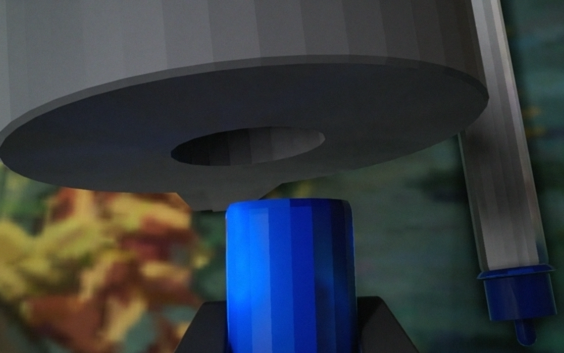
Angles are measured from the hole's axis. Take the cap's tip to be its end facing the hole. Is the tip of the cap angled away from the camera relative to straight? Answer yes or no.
no

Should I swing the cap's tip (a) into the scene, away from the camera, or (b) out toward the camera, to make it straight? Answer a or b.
a

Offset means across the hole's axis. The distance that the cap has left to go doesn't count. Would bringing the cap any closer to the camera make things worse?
Yes

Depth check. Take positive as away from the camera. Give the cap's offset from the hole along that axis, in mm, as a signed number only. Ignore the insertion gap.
-1

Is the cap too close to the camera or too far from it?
Too close

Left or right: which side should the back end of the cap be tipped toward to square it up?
Right

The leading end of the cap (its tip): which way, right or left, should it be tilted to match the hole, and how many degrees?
Left, 5.0°

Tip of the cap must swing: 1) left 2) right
1

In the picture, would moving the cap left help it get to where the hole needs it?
Yes
